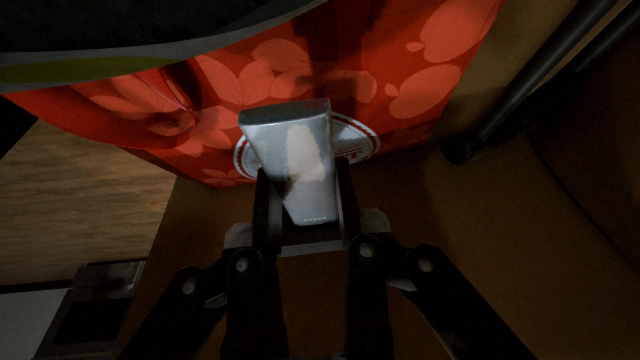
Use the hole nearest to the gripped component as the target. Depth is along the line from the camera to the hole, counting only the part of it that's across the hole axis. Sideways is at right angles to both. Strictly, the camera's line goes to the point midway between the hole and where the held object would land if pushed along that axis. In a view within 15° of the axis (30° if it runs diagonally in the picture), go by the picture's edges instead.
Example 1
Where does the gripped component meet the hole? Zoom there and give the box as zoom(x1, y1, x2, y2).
zoom(230, 90, 400, 260)
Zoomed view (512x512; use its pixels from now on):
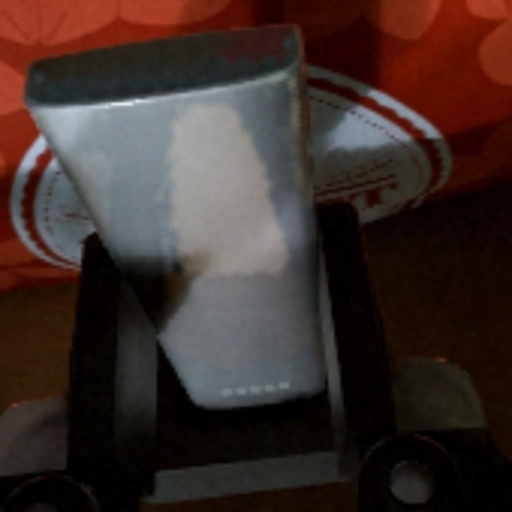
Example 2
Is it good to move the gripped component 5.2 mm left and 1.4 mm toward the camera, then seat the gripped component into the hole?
Yes. It's already straight, so go ahead.
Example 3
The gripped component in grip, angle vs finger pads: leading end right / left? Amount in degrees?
right, 1.5°
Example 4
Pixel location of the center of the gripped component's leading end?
(259, 384)
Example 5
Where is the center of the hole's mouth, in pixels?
(240, 401)
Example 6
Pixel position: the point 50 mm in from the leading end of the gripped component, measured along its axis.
(223, 268)
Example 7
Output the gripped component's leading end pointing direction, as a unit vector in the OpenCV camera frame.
[0.10, 0.53, 0.84]
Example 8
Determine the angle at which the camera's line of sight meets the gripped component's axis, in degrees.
22.8°
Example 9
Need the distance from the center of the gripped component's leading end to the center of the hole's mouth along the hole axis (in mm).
1.7 mm
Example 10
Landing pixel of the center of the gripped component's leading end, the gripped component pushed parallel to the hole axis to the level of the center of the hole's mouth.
(259, 387)
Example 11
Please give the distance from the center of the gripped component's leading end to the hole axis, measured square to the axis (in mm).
5.4 mm
